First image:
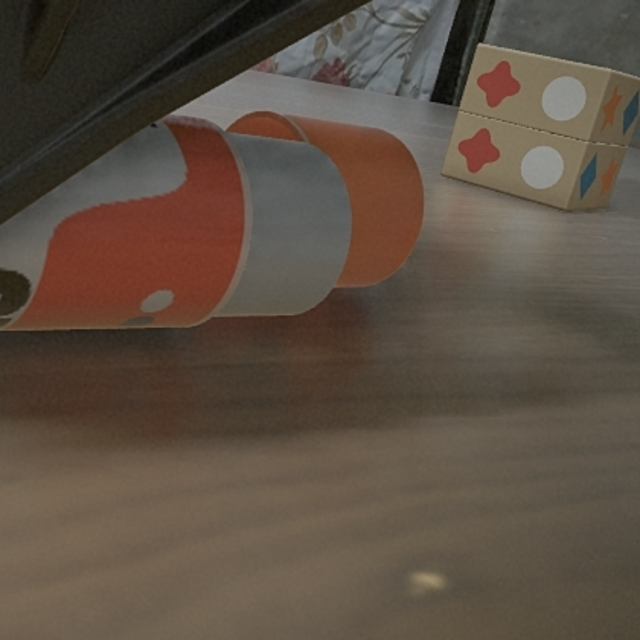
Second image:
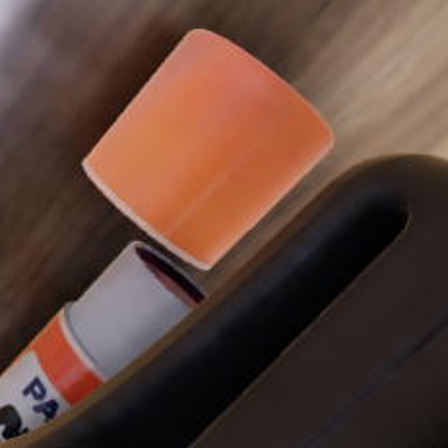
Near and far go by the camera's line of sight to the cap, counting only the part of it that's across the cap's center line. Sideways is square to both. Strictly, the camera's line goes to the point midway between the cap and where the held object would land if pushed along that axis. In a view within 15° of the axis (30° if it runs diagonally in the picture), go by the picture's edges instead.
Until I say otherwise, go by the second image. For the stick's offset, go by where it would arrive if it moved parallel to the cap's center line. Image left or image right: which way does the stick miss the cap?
Image right

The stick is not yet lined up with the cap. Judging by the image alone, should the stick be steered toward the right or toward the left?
Toward the left

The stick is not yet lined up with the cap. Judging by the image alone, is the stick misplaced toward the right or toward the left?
Toward the right

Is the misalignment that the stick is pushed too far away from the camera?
Yes

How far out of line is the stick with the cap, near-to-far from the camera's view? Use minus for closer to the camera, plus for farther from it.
+9 mm

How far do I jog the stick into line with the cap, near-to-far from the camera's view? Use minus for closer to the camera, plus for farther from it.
-9 mm
